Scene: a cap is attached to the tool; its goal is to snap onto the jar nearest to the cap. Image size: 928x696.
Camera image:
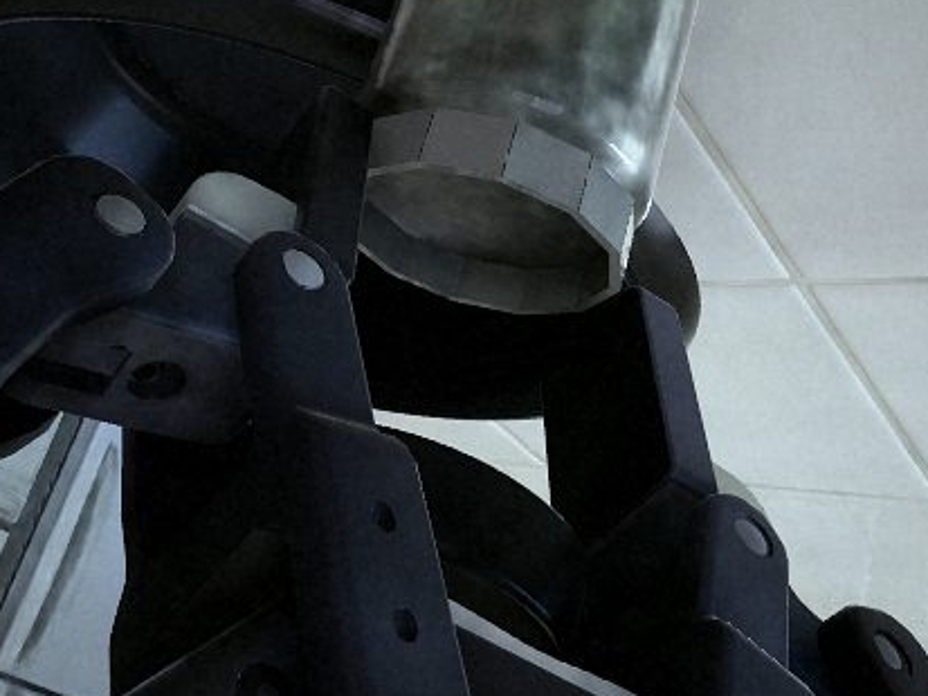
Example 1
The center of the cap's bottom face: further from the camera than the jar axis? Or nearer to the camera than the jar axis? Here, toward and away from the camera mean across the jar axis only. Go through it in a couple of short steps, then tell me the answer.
Leading end at (393, 525), jar at (473, 245)
Gap along the axis ≈ 38.2 mm
Pushed straight on, it lands at (478, 235)
Its miss has a component of 10.5 px nearer to the camera
Scale that way ≈ 3.46 px/mm
Offset = 10.5 / 3.46 = 3.0 mm
Answer: Nearer
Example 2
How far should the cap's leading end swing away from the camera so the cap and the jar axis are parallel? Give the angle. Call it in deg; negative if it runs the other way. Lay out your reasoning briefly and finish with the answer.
Leading end at (393, 525)
10 mm back along its center line: (367, 607)
If it were straight, that would be at (367, 613)
The difference has a component of 3.1 px nearer to the camera
At about 1.52 px/mm, that's 3.1 / 1.52 = 2.0 mm
Its rear end leans asin(2.0 / 10) = 12° that way, so its leading end points further from the camera
Answer: -12
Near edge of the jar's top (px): (494, 174)
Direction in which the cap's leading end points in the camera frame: [0.29, -0.74, 0.60]
